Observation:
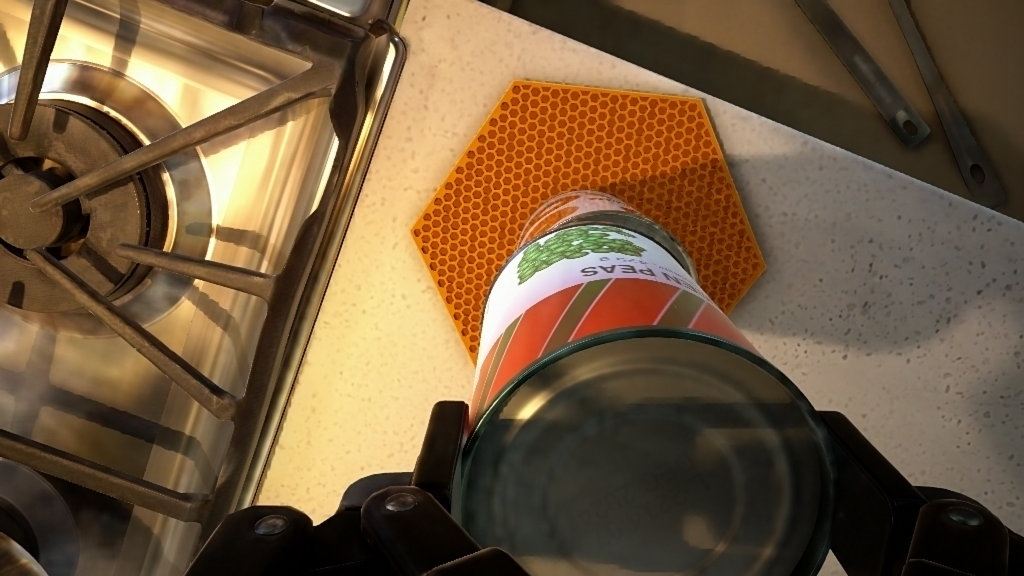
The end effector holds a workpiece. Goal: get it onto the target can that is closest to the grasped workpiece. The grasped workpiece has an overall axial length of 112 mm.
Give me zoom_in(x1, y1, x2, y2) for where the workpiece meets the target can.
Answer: zoom_in(350, 80, 820, 550)
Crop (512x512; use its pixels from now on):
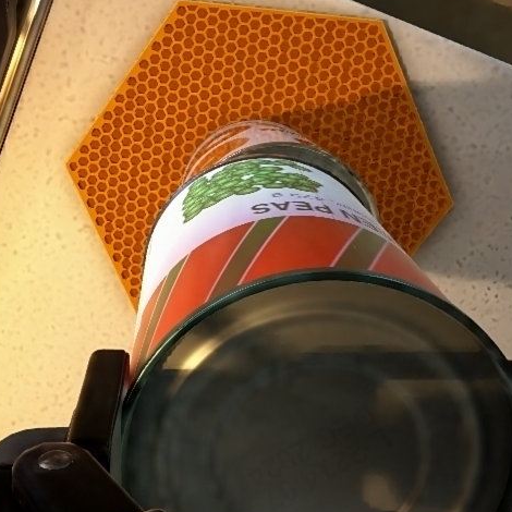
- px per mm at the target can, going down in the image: 2.7
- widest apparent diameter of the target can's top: 206 px
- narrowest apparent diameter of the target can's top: 198 px
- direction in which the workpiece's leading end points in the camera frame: [0.01, -0.26, 0.96]

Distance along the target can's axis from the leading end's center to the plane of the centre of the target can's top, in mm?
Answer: Unclear from nearly end-on: about 25 to 55 mm. A side view would settle it.
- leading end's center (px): x=262, y=271
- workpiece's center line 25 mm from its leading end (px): x=270, y=299
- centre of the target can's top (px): x=279, y=244
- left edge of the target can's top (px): x=176, y=244

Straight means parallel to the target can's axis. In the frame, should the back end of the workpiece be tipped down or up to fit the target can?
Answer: up

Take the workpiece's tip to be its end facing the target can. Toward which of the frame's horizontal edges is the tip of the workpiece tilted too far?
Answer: Toward the top edge
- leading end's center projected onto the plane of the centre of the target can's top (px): x=252, y=245
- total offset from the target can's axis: 10 mm
